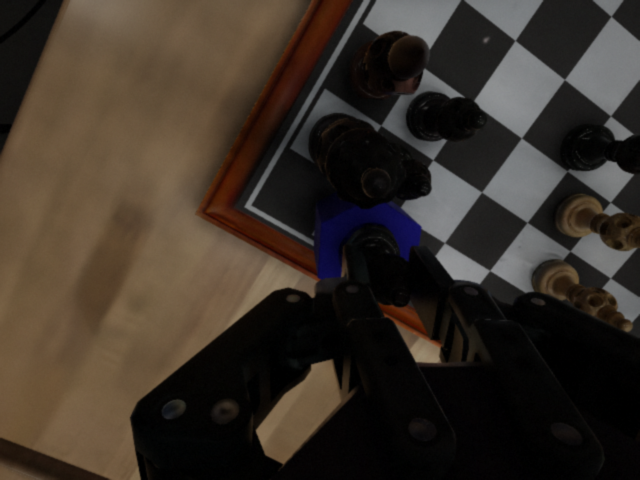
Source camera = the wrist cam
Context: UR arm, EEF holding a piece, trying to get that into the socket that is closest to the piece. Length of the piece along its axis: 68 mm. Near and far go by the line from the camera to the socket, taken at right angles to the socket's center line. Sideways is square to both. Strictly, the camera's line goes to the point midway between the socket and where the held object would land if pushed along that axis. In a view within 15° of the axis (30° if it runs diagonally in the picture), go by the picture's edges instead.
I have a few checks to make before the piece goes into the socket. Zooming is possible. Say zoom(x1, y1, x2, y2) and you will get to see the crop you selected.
zoom(230, 210, 450, 430)
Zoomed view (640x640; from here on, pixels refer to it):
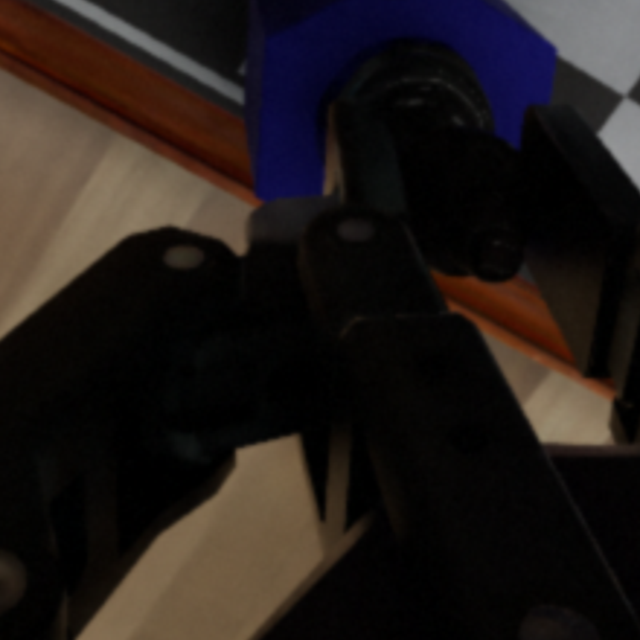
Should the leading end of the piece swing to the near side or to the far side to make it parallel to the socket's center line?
Near side
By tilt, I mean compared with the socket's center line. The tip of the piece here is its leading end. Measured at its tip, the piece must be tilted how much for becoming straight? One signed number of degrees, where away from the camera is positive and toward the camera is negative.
-7°
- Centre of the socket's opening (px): x=404, y=124
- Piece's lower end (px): x=413, y=127
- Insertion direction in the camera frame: [-0.06, -0.31, 0.95]
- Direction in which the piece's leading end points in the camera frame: [-0.02, -0.19, 0.98]
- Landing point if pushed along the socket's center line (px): x=408, y=119
